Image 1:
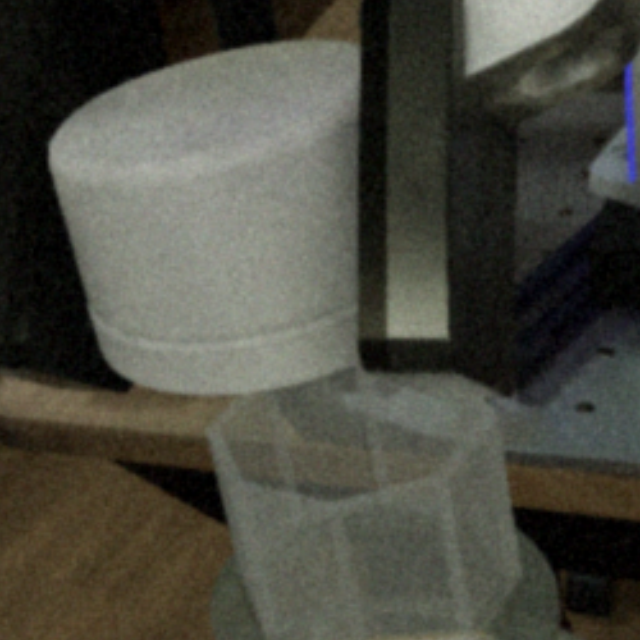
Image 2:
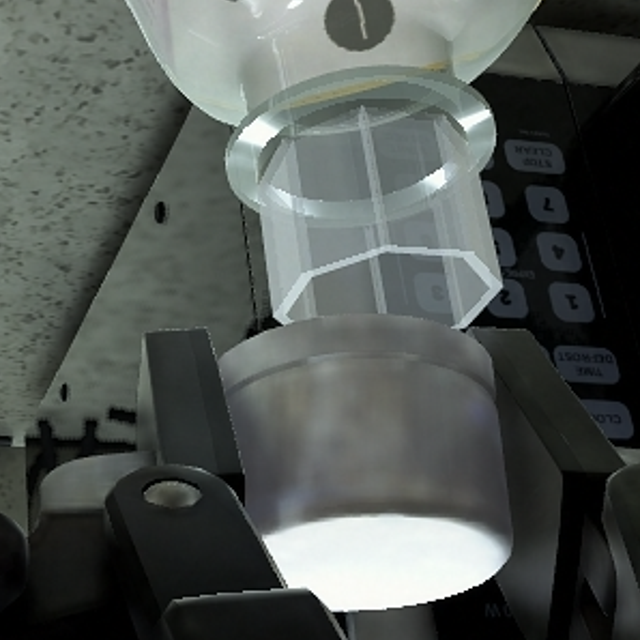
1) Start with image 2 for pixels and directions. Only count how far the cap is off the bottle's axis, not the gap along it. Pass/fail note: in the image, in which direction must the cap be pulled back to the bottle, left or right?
Right
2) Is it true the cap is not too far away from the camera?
Yes
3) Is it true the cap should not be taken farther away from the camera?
No
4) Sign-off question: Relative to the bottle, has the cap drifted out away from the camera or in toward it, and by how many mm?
In toward the camera, 3.8 mm
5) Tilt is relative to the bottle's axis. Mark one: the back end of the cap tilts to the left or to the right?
left
